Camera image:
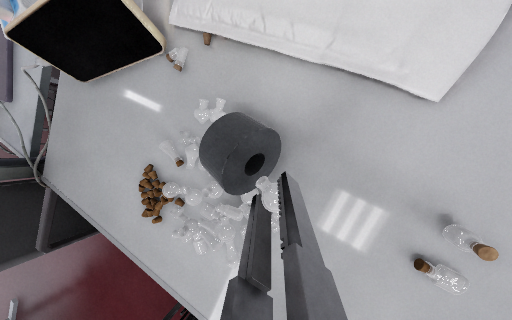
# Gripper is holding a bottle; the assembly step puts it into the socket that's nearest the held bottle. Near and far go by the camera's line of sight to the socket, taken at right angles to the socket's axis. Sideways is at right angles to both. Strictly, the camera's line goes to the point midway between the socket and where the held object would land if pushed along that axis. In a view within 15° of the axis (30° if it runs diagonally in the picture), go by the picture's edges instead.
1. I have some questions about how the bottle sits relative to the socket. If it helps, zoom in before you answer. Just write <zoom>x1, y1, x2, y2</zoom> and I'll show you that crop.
<zoom>210, 140, 310, 240</zoom>
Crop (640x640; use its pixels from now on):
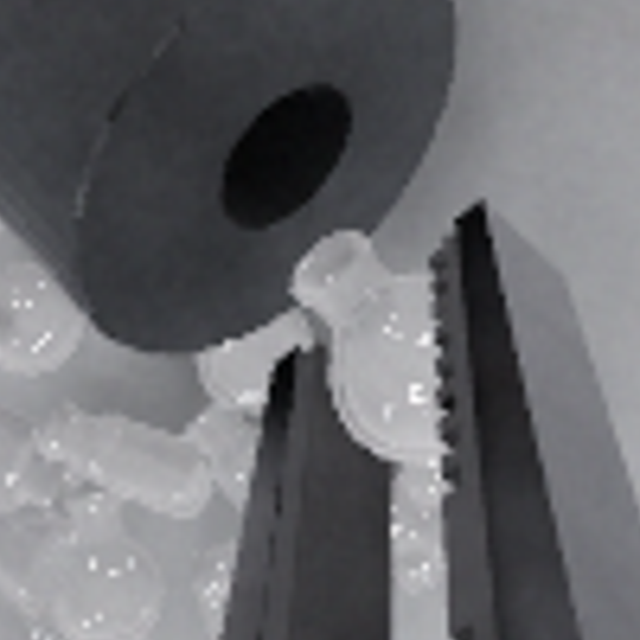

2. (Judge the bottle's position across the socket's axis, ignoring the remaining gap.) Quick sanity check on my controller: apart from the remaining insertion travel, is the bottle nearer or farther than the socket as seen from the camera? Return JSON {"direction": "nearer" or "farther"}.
{"direction": "nearer"}

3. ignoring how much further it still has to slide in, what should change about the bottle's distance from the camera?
make it farther
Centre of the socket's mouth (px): [288, 157]
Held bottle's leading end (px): [326, 263]
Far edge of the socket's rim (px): [321, 187]
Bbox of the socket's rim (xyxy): [220, 84, 351, 229]
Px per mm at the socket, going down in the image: 8.5
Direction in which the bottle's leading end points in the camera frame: [-0.57, -0.57, 0.59]
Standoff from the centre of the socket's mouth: 15.0 mm
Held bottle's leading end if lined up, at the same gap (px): [376, 229]
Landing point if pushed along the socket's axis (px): [239, 188]
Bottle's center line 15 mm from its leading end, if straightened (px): [427, 350]
